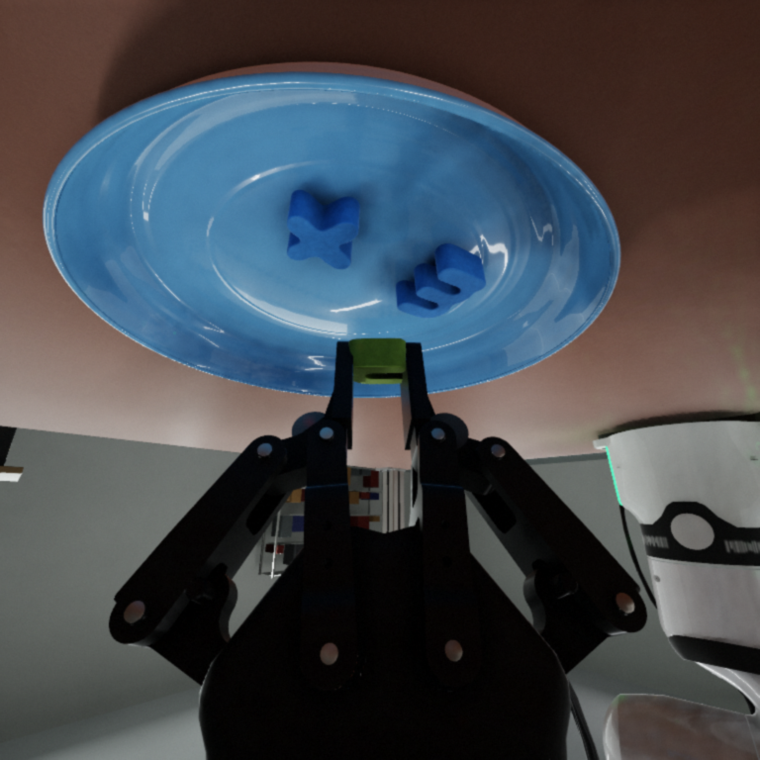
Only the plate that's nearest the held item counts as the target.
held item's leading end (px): (378, 348)
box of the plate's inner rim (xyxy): [56, 94, 611, 397]
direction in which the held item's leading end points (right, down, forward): [0.01, -0.95, 0.31]
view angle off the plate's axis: 64°
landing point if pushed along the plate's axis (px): (378, 329)
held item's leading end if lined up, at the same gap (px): (346, 350)
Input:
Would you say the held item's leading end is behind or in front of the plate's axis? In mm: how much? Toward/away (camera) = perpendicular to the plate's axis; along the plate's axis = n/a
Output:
3.0 mm in front
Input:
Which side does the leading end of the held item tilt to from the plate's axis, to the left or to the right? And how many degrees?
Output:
0°
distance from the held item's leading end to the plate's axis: 13.4 mm
